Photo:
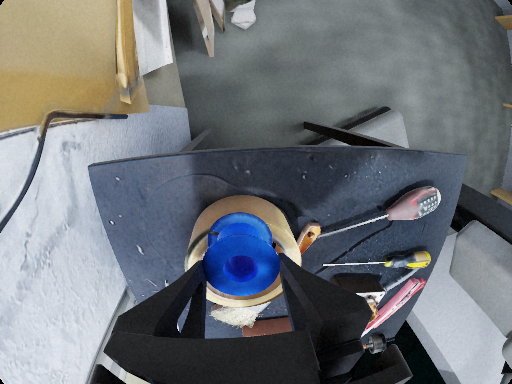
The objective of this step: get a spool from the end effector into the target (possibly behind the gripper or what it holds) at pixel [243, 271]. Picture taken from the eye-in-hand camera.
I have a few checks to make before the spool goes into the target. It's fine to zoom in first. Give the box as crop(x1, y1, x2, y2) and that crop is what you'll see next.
crop(100, 70, 390, 360)
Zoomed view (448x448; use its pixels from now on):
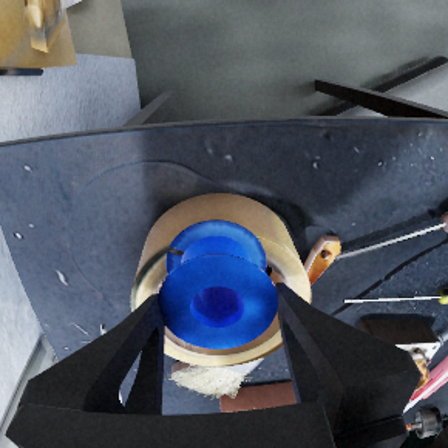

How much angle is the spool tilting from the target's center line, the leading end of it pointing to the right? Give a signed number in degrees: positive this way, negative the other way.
1

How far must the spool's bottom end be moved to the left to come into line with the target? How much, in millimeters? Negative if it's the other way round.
-1.1

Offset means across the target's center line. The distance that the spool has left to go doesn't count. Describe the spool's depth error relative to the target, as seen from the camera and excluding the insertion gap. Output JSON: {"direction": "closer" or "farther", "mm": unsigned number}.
{"direction": "closer", "mm": 35.7}
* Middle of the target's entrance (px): (221, 311)
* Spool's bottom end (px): (216, 265)
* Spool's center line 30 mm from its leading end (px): (217, 302)
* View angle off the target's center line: 43°
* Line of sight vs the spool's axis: 32°
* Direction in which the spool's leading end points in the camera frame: [-0.08, -0.33, 0.94]
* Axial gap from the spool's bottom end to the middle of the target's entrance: 3.6 mm
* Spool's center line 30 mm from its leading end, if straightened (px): (218, 304)
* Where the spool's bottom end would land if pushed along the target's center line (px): (216, 260)
